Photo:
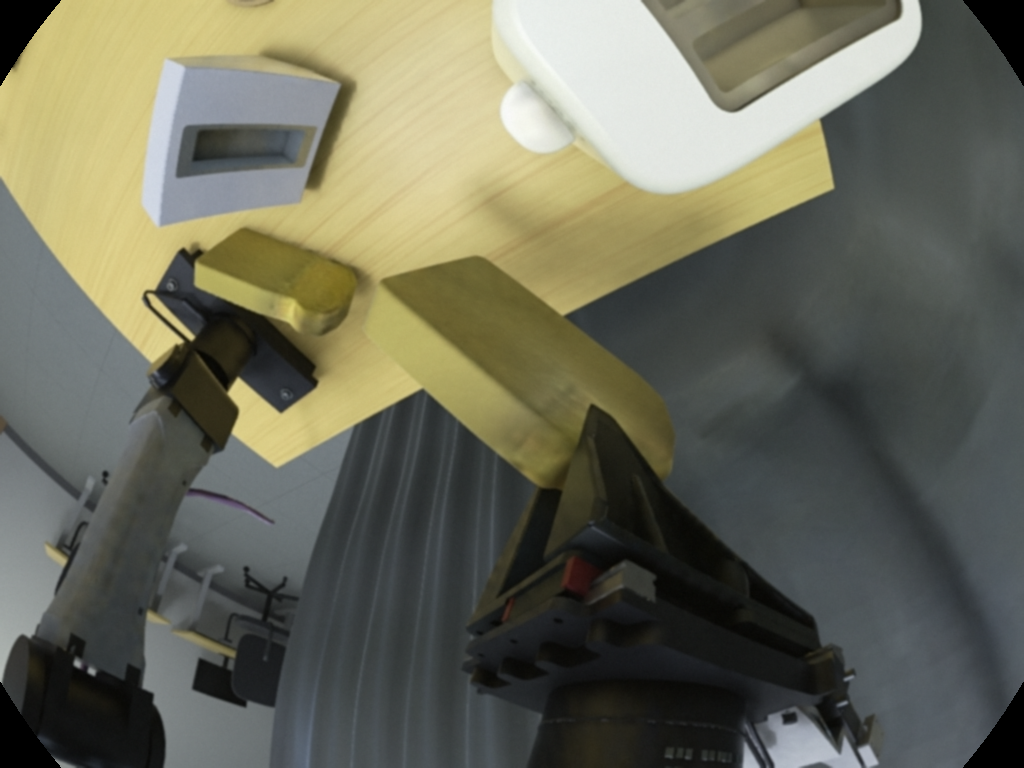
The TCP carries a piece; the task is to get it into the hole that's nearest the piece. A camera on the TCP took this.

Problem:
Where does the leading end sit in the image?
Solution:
[425, 284]
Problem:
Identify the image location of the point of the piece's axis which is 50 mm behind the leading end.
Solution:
[505, 347]
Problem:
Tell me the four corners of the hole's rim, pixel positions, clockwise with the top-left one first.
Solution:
[197, 129], [306, 129], [295, 164], [190, 171]
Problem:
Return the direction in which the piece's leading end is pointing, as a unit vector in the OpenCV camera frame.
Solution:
[-0.77, -0.63, 0.12]
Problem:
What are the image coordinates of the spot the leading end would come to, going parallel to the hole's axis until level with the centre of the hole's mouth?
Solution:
[254, 158]
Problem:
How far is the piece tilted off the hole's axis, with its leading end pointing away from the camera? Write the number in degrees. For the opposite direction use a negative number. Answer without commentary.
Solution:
1
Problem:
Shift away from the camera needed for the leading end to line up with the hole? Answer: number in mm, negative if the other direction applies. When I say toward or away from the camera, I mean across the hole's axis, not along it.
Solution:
-8.6
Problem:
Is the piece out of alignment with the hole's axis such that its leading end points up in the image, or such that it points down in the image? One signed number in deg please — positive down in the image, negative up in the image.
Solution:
-1
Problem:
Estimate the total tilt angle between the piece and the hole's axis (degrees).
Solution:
1°
